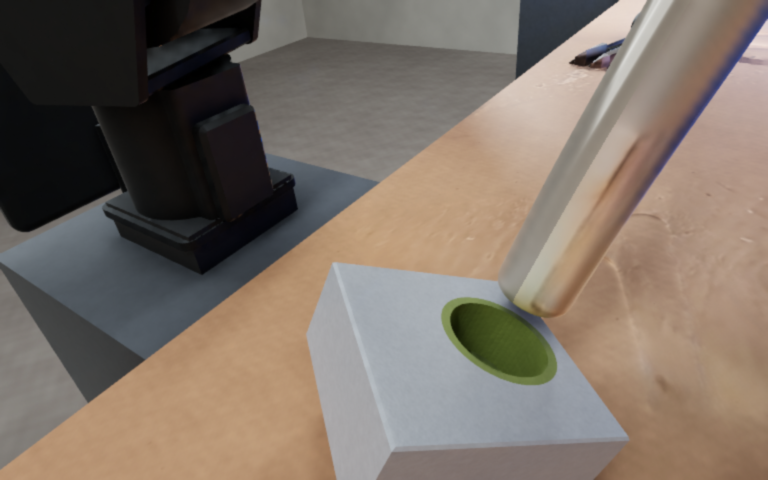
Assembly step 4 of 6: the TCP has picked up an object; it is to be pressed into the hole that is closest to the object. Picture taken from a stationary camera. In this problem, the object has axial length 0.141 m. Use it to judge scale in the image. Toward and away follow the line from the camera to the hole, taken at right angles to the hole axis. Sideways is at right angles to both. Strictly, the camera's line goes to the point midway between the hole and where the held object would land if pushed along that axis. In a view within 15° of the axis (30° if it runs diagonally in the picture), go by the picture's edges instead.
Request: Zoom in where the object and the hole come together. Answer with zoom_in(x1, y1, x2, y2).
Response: zoom_in(320, 20, 750, 450)
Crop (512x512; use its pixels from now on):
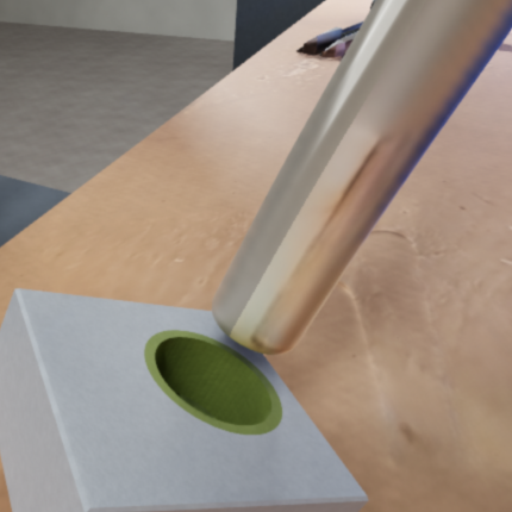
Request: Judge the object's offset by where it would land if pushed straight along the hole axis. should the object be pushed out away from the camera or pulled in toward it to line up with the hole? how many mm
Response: pulled in toward the camera, 13.5 mm
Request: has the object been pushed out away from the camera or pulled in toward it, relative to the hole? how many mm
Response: pushed out away from the camera, 13.5 mm
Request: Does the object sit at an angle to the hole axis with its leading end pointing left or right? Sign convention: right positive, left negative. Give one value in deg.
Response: 0
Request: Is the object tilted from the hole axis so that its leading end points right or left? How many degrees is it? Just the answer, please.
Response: 0 degrees
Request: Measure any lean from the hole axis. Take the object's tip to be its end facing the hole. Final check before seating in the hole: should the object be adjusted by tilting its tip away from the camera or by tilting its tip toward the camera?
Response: It should be adjusted by tilting its tip 3° toward the camera.
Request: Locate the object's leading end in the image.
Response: (250, 327)
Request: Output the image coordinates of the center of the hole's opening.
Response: (213, 378)
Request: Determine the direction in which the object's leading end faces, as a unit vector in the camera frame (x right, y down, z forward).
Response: [-0.30, 0.80, 0.53]
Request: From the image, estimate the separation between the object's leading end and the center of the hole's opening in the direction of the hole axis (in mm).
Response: 6.6
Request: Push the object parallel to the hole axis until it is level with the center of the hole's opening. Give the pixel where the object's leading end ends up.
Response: (235, 351)
